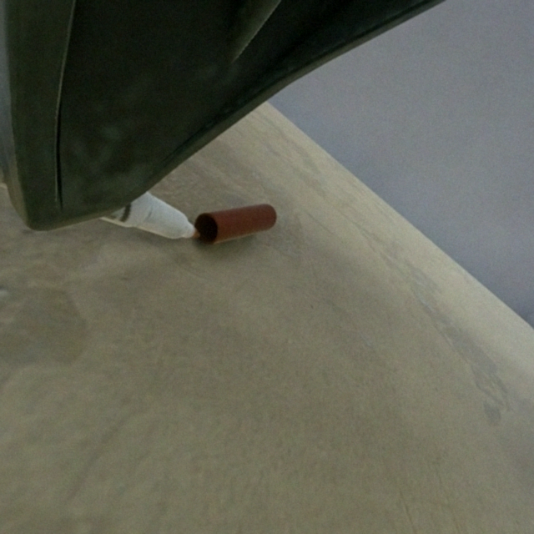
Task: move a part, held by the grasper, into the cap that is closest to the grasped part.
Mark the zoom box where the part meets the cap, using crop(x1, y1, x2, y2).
crop(100, 170, 240, 310)
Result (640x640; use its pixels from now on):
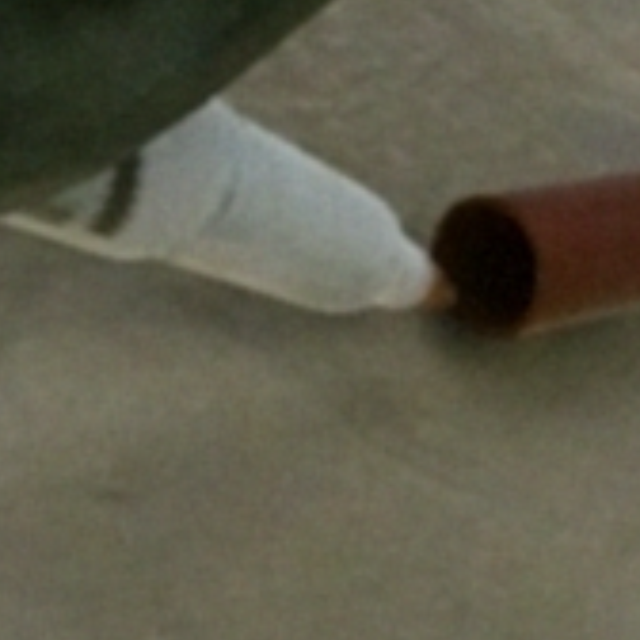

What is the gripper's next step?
Swing the part's tail end 16° down in the image and 20° away from the camera, pivoting on its leading end. Then guide it straight in.

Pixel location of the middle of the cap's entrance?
(485, 268)

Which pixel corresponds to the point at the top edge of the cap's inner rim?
(470, 204)

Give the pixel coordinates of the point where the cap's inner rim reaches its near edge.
(535, 257)

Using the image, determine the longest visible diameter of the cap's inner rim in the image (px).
128

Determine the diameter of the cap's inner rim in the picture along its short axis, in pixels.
98

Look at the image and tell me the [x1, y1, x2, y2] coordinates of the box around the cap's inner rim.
[436, 204, 536, 330]

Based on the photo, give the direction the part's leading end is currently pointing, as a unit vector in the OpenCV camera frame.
[0.21, 0.09, 0.97]

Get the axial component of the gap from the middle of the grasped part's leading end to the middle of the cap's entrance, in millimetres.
3.7

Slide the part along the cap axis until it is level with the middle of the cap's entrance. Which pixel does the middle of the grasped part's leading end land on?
(480, 289)

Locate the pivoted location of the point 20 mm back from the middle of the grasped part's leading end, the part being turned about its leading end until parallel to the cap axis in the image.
(233, 344)
